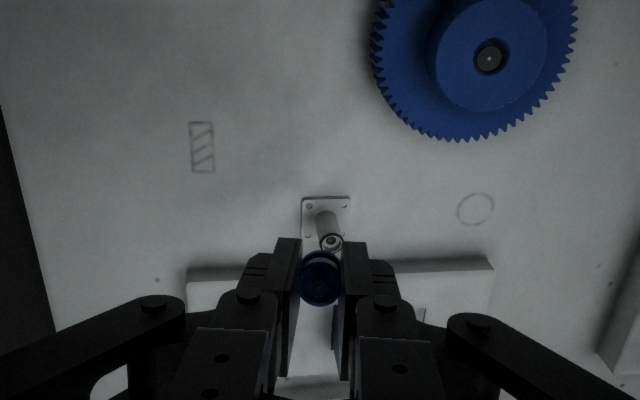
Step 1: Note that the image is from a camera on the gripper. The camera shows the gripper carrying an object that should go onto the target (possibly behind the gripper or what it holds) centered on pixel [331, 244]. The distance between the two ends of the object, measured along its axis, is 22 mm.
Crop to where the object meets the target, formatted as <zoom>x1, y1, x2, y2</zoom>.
<zoom>220, 160, 450, 390</zoom>
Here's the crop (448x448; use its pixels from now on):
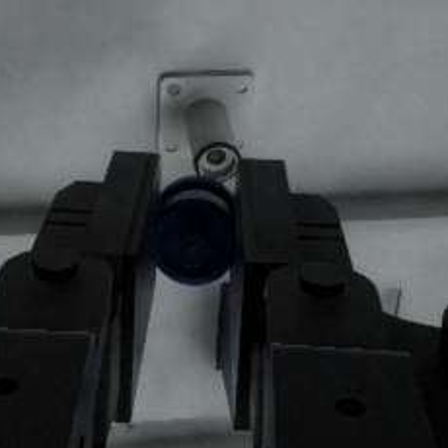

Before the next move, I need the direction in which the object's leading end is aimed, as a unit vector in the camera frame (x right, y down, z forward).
[0.03, -0.10, 0.99]

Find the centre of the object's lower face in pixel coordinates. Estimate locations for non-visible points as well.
(196, 218)

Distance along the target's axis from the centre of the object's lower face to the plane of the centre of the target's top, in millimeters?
21.1 mm

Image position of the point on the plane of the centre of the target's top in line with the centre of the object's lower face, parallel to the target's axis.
(180, 143)

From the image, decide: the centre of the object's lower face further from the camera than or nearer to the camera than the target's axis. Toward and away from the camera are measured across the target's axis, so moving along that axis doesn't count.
nearer

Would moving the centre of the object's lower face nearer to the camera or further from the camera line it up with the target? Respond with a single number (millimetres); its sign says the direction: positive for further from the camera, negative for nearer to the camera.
5.9

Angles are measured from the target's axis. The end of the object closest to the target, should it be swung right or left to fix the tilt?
It should be swung left.

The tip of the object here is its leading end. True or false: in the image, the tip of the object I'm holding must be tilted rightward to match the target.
False

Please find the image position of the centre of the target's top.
(218, 164)

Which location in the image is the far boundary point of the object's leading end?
(205, 261)

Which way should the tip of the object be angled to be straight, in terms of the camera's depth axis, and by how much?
Toward the camera, 25.2°

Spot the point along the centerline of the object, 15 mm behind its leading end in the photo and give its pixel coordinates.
(193, 243)
